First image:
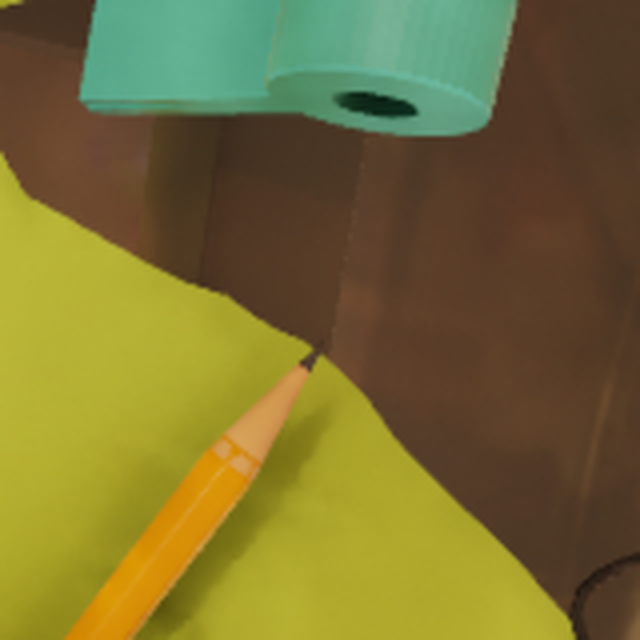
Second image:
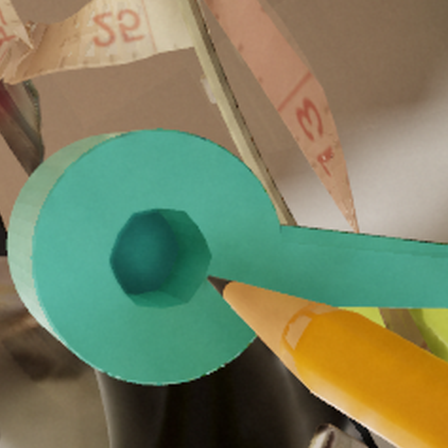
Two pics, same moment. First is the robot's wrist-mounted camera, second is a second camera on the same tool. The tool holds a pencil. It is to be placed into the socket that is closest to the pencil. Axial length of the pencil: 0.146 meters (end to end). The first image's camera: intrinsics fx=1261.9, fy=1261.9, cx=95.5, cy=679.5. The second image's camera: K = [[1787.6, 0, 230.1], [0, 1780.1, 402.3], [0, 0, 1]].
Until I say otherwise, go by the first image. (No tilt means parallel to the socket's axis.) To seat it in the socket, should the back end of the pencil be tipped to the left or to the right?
right
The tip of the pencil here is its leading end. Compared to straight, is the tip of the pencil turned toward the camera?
Yes
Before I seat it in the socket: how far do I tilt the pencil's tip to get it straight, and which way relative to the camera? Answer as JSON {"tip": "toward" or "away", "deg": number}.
{"tip": "away", "deg": 2}
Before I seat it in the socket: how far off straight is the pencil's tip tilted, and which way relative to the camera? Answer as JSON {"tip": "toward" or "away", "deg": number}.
{"tip": "toward", "deg": 2}
